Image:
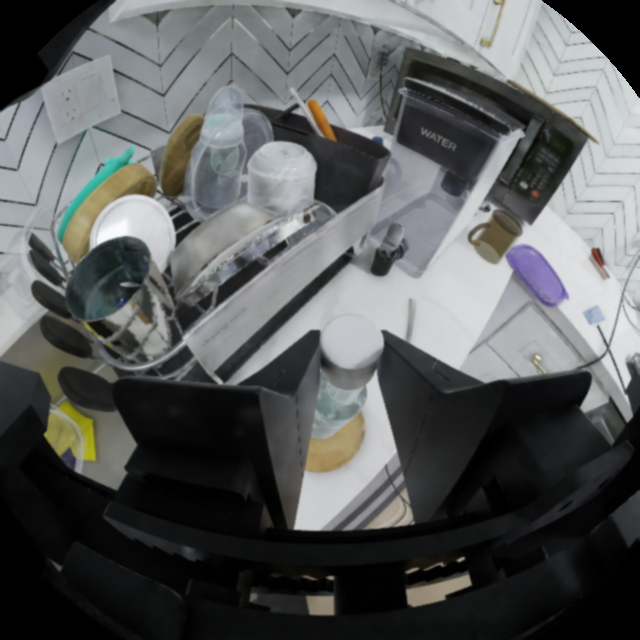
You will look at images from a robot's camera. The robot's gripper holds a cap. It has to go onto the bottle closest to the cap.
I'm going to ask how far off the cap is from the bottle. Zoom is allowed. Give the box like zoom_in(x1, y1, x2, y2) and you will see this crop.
zoom_in(250, 310, 370, 430)
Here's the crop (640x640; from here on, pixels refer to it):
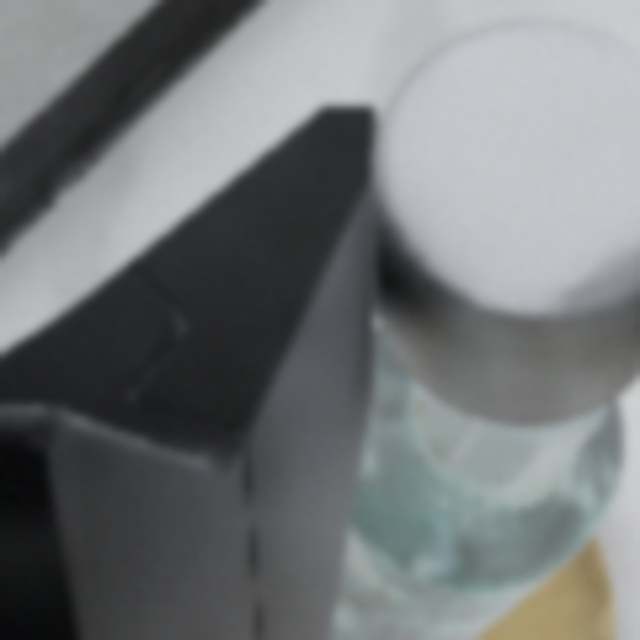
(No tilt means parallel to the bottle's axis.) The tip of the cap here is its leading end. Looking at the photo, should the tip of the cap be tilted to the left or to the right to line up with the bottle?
To the left.
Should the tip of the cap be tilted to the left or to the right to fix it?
The tip should be tilted to the left.
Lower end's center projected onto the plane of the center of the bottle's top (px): [449, 415]
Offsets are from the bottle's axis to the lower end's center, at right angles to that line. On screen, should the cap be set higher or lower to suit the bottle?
higher
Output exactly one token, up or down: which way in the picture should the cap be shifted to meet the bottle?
up
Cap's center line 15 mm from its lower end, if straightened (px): [571, 205]
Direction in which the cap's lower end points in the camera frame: [0.03, 0.54, 0.84]
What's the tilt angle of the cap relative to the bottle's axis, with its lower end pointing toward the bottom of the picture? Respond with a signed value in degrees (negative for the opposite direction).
1.6
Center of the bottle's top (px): [537, 363]
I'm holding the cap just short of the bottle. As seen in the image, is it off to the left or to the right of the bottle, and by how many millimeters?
To the left, 9.2 mm
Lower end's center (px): [524, 287]
